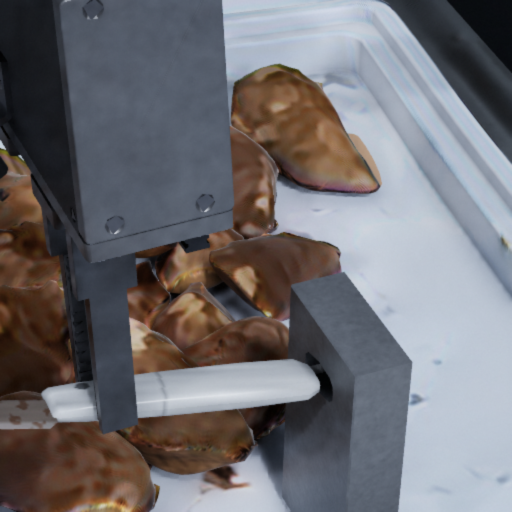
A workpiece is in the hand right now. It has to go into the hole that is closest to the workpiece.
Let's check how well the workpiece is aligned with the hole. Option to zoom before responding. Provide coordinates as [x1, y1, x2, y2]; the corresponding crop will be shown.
[120, 240, 380, 500]
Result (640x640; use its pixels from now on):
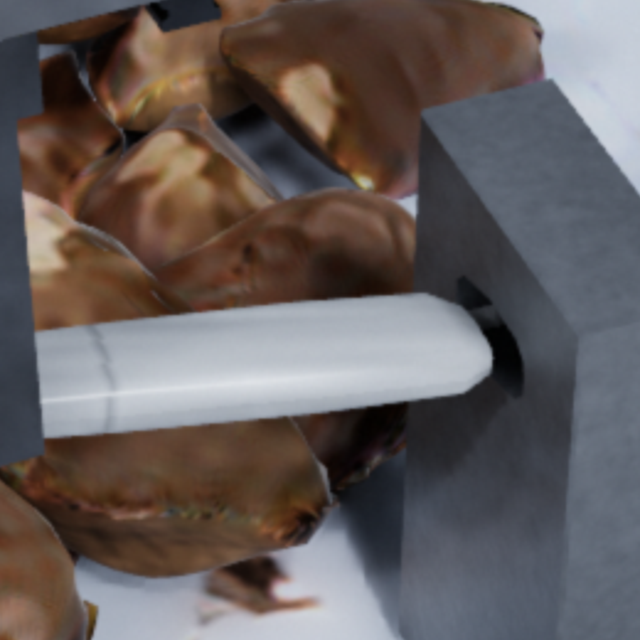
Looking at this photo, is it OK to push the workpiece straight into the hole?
Not yet. Tilt the workpiece's tail end 8 degrees toward the bottom of the picture and 4 degrees to the far side, pivoting on its leading end. Then push it straight in.
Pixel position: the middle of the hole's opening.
(489, 337)
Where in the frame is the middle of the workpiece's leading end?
(479, 339)
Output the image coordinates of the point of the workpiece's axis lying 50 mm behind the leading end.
(149, 372)
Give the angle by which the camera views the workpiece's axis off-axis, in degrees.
67 degrees
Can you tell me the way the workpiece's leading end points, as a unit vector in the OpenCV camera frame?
[0.93, -0.07, 0.37]
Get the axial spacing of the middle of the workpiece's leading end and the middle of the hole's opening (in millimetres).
1.6 mm
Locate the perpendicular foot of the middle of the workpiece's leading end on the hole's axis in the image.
(479, 339)
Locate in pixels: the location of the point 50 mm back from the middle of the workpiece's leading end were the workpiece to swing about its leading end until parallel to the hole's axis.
(152, 423)
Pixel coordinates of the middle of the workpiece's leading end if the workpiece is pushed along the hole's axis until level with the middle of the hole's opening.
(489, 336)
